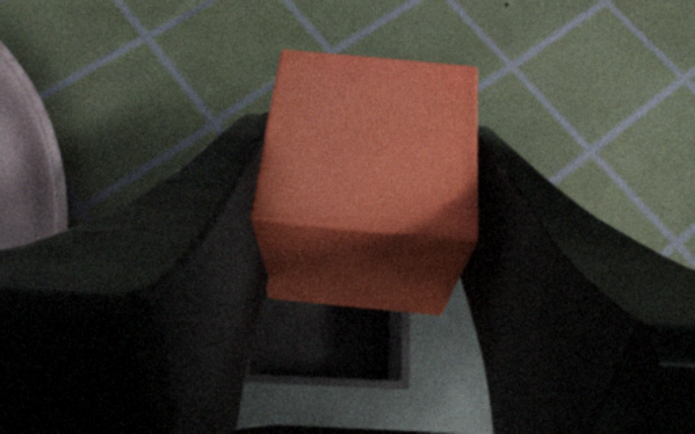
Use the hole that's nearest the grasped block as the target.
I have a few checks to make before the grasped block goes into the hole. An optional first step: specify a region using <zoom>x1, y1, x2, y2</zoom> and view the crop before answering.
<zoom>170, 34, 570, 434</zoom>
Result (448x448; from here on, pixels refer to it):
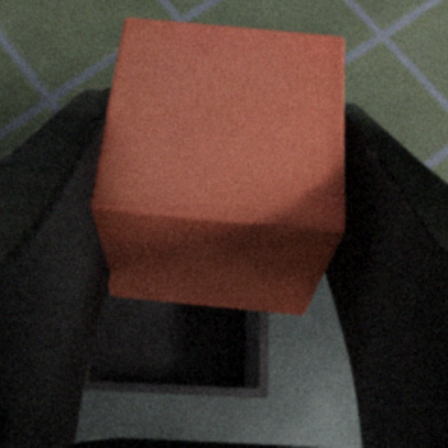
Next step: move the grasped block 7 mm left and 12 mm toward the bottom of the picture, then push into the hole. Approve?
Not yet. Swing the grasped block's tail end 3 degrees right and 9 degrees toward the bottom of the picture, pivoting on its bottom. Roll it 4 degrees counterclockwise, as seen from its tail end. Then make that move, and slide it straight in.
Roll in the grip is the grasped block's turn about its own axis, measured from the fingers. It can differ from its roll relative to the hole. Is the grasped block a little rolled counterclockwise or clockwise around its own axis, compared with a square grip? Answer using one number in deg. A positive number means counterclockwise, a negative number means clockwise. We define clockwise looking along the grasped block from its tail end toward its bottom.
-2
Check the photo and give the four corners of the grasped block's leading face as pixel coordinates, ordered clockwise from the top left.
[136, 136], [308, 152], [304, 317], [109, 297]
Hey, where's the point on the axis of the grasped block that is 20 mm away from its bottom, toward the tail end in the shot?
[220, 166]
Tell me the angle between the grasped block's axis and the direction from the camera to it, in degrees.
27
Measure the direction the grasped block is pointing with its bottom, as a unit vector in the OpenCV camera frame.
[-0.03, 0.47, 0.88]
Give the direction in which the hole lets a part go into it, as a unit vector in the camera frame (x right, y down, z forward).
[-0.08, 0.32, 0.94]
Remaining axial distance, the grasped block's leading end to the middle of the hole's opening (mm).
Can't tell exactly from nearly end-on: probably 7 to 22 mm. A side view would help.
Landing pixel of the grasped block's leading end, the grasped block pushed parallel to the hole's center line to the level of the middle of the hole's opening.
[207, 243]
